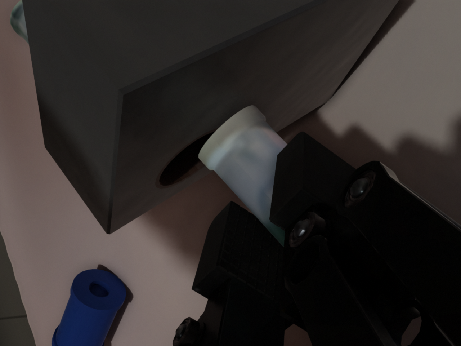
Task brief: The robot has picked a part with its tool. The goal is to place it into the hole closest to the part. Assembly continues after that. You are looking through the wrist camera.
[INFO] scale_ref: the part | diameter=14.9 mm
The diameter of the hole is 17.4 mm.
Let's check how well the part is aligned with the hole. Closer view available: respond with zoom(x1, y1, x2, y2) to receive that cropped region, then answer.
zoom(110, 20, 360, 270)
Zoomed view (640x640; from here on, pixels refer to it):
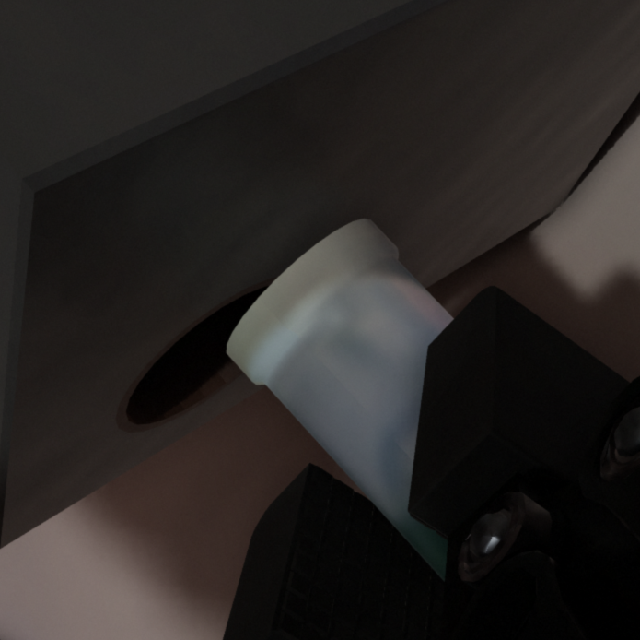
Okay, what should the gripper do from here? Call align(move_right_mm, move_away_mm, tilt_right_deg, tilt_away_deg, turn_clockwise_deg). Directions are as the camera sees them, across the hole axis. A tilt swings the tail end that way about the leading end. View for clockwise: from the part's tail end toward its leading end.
align(-8.8, 8.1, -3, -4, 0)
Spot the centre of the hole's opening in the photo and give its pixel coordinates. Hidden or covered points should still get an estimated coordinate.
(212, 356)
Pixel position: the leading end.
(300, 289)
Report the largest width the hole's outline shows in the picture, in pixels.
211 px
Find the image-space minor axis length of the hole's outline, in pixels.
63 px
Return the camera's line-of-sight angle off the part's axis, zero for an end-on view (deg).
77°
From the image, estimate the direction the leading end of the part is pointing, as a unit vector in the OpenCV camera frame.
[-0.67, -0.73, 0.16]
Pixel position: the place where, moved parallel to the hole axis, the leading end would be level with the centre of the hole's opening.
(277, 262)
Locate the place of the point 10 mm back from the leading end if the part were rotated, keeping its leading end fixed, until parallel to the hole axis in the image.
(382, 387)
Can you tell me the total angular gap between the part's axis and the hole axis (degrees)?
5°
